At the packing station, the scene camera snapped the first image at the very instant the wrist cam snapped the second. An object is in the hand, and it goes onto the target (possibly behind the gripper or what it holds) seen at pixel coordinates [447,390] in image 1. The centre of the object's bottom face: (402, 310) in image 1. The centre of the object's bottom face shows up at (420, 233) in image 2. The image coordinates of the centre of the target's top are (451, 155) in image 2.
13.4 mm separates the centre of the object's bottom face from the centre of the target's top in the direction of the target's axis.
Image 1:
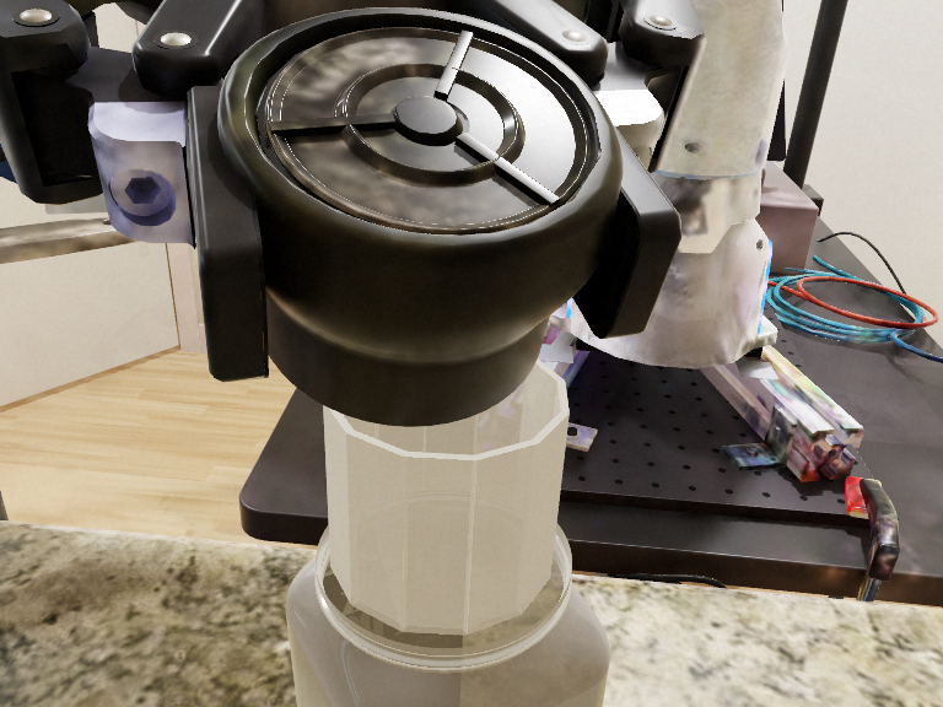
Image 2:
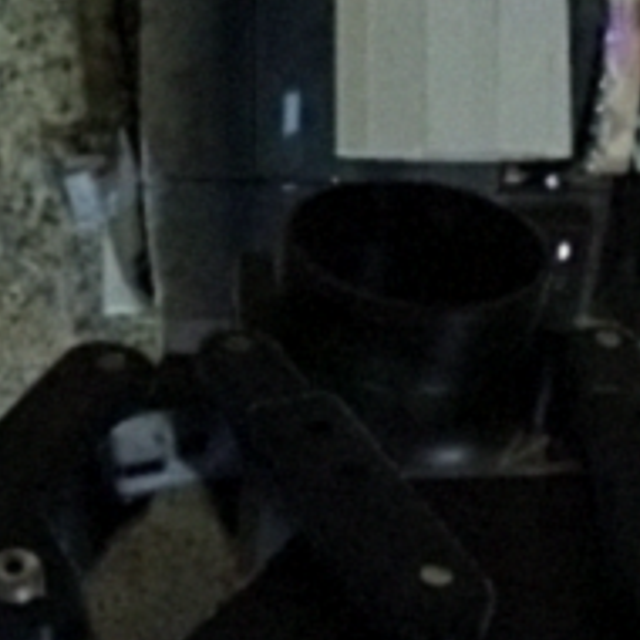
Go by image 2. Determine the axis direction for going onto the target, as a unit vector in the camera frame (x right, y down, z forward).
[0.02, -1.00, 0.03]

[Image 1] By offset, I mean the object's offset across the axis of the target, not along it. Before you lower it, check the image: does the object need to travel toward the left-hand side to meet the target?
No

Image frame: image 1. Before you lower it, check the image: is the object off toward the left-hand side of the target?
Yes

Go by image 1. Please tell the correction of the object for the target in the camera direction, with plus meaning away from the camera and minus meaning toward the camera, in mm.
-2.9 mm

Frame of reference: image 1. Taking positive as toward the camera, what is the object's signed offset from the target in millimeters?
-2.9 mm

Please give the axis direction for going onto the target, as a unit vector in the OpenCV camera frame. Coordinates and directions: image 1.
[-0.04, 0.88, 0.46]

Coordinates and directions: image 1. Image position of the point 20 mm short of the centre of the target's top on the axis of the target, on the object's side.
(451, 280)

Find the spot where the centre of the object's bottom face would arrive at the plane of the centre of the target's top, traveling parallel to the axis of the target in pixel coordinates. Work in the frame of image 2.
(421, 153)

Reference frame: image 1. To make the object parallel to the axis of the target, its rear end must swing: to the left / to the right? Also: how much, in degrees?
6° left

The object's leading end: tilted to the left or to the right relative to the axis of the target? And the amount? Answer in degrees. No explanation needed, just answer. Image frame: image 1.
6° left

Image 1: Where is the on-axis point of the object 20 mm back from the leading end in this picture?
(415, 222)

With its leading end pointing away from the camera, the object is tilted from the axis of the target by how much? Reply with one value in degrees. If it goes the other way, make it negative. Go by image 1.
25

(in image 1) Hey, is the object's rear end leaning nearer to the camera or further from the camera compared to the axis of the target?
nearer

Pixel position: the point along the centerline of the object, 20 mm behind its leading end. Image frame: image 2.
(404, 331)

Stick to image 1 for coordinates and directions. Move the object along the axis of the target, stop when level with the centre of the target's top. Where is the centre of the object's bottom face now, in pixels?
(402, 380)
